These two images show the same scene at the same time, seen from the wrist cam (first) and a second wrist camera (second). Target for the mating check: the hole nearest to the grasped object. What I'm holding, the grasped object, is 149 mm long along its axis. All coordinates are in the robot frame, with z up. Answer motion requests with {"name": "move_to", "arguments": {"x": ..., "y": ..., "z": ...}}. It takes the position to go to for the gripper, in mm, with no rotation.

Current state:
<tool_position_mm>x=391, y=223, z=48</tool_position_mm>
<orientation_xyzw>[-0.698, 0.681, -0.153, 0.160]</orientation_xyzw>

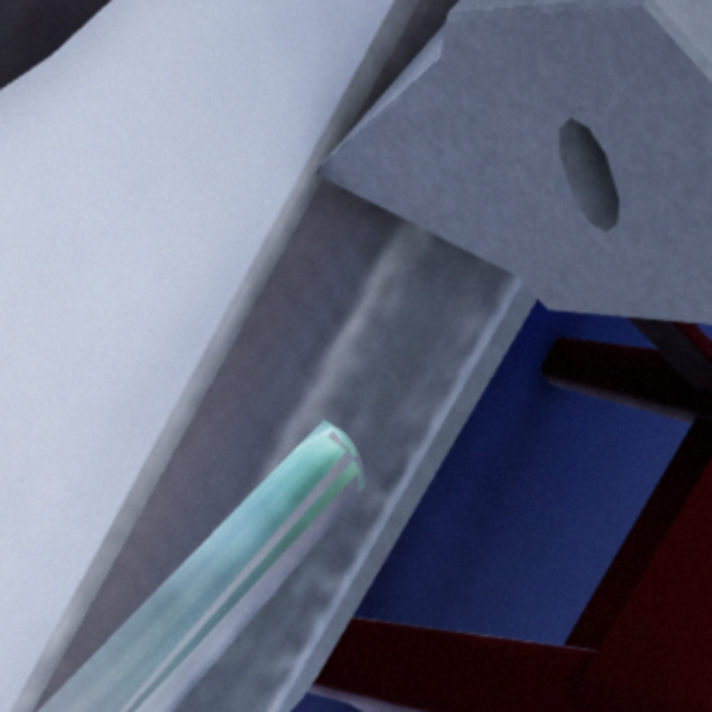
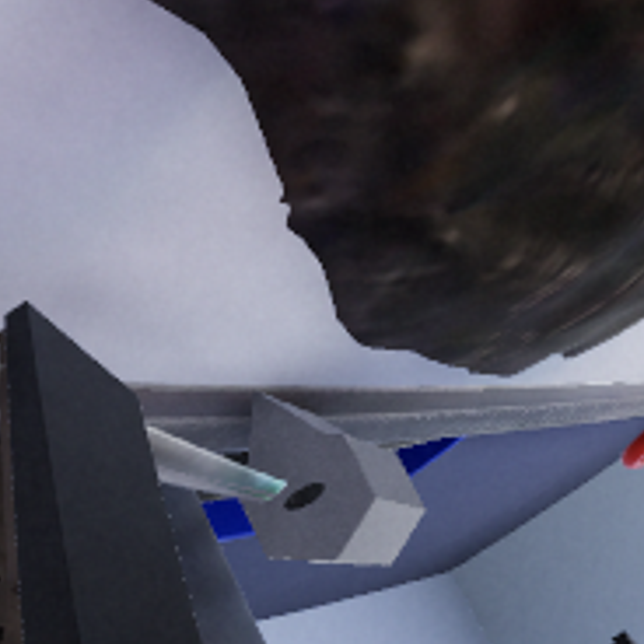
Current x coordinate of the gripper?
391

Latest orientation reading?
[-0.698, 0.681, -0.153, 0.160]
